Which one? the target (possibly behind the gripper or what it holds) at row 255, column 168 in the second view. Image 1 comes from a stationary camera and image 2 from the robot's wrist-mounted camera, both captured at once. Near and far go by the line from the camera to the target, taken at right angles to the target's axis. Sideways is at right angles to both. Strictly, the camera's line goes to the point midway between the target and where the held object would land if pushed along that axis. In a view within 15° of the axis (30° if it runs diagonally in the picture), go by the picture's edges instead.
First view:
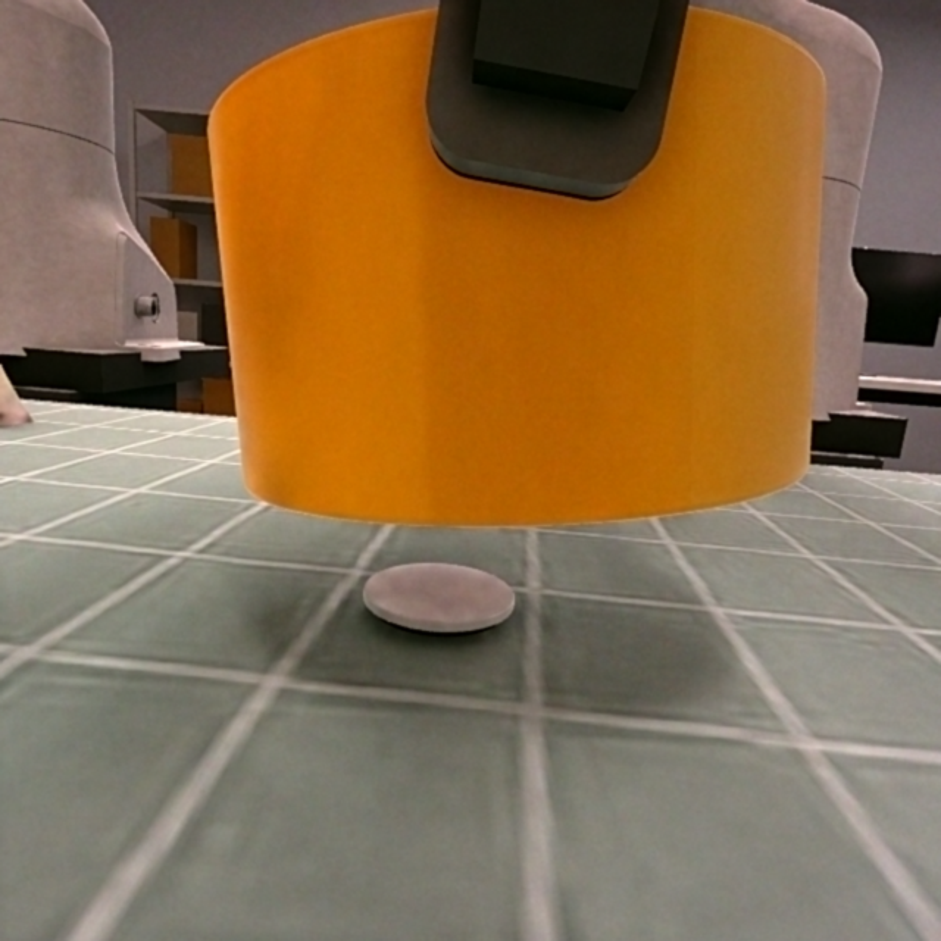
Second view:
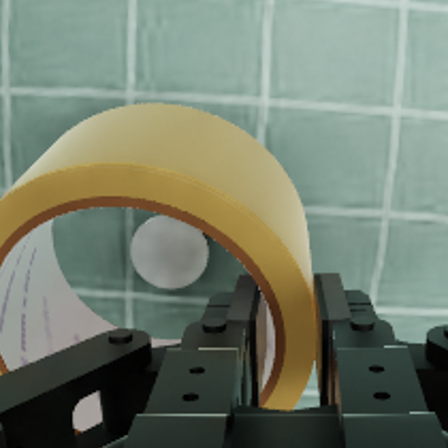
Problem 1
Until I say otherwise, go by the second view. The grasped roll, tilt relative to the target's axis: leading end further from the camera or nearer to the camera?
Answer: nearer

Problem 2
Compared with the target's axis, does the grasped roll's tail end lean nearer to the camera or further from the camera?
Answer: further

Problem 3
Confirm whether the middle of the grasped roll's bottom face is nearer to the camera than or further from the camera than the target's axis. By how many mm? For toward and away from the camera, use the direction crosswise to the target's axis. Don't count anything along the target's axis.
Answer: nearer, 12.2 mm

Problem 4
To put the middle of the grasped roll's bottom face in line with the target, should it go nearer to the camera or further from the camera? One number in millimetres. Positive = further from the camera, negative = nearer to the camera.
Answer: 12.2
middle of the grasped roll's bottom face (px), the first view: [517, 462]
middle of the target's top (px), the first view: [440, 579]
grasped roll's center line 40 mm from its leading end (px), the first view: [510, 233]
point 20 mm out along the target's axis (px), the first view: [447, 477]
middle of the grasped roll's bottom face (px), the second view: [161, 245]
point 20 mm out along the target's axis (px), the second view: [160, 276]
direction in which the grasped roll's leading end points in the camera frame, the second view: [0.06, -0.40, 0.91]
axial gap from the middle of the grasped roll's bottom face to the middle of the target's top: 24.0 mm
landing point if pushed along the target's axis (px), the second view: [170, 222]
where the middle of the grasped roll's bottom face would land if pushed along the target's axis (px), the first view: [505, 586]

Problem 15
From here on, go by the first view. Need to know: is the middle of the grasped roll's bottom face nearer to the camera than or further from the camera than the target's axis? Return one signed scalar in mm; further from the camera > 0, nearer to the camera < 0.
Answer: -1.1

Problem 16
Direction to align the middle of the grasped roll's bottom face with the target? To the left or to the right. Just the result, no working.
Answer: left

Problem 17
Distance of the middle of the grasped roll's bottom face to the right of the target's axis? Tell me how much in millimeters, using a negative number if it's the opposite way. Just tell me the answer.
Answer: 12.6
